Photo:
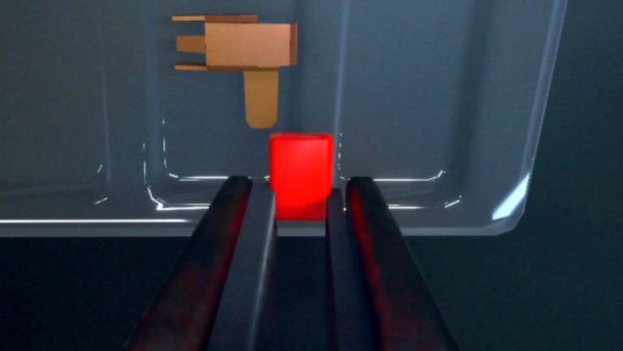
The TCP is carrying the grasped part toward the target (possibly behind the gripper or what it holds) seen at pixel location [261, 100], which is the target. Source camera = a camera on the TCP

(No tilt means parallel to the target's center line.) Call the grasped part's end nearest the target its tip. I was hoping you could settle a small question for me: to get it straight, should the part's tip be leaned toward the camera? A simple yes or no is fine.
Yes
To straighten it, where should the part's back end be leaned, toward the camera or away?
It should be leaned away from the camera.
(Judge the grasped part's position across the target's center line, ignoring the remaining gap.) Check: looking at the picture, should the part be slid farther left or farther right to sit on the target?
Farther left
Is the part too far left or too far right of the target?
right
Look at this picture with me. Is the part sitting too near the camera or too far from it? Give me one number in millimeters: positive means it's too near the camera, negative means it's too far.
-10 mm
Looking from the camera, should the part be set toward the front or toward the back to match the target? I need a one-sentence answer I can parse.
It should be set toward the front.
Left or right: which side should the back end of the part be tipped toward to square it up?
Right
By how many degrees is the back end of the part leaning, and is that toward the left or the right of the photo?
7°, toward the left.
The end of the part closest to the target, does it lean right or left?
It leans right.
